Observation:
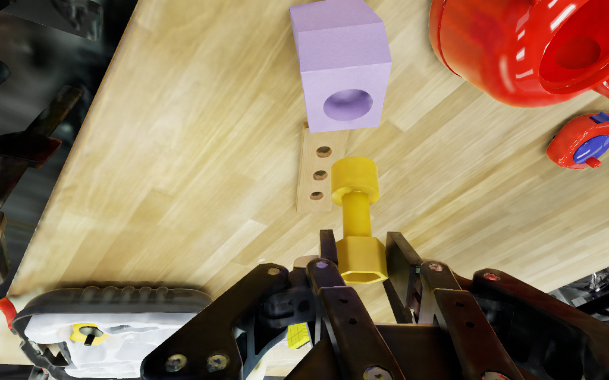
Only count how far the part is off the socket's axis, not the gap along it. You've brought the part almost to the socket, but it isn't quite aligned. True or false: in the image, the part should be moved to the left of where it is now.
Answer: False

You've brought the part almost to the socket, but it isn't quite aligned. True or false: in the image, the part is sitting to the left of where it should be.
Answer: True

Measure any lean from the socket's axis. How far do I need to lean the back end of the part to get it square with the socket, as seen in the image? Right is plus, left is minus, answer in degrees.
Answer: 3°

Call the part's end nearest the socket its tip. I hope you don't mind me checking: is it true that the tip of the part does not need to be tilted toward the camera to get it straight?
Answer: No

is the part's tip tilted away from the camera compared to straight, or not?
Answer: yes

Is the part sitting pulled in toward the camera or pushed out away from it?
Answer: Pushed out away from the camera, 16 mm.
